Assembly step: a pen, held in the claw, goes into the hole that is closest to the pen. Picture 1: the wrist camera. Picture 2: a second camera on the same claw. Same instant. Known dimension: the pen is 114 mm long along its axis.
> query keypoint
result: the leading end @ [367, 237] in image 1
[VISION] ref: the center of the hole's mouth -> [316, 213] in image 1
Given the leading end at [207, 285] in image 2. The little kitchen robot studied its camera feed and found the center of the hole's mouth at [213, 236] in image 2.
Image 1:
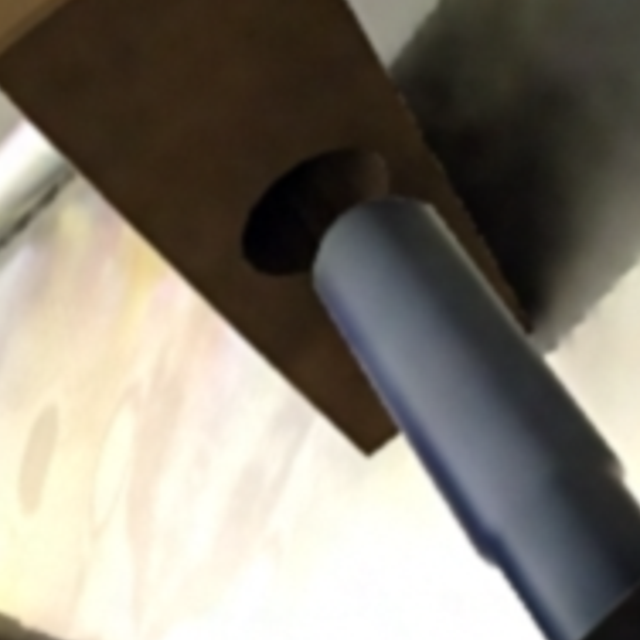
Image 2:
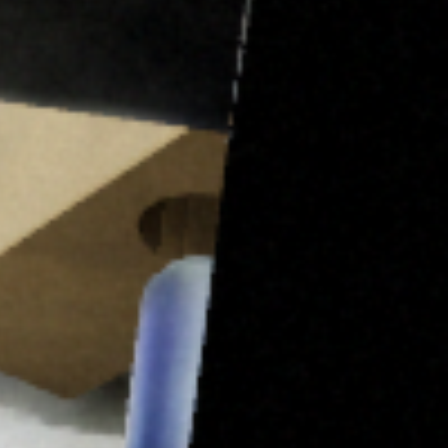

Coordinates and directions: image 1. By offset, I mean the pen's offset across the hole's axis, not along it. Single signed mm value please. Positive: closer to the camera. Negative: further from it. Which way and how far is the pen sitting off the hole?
-3

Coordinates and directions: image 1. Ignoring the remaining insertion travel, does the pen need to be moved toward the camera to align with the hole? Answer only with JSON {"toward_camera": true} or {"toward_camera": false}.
{"toward_camera": true}
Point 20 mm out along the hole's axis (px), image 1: [428, 366]

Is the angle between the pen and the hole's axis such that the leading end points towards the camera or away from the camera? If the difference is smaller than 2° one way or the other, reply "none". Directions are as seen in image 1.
Away

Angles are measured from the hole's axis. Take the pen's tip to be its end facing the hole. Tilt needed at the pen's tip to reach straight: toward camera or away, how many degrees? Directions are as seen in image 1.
Toward, 6.4°
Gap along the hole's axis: 3 mm
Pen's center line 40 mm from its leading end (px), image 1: [589, 565]
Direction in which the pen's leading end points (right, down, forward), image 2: [0.08, -0.89, 0.45]
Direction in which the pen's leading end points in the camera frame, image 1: [-0.54, -0.67, 0.50]
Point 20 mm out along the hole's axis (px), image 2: [191, 417]
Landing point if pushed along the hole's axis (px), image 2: [210, 258]
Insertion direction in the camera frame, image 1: [-0.60, -0.69, 0.40]
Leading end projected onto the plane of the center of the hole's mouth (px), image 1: [350, 215]

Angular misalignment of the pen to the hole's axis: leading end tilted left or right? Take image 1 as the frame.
Right

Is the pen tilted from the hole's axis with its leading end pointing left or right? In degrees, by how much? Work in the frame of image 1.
Right, 2.7°

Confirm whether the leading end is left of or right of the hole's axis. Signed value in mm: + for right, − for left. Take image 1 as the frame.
2
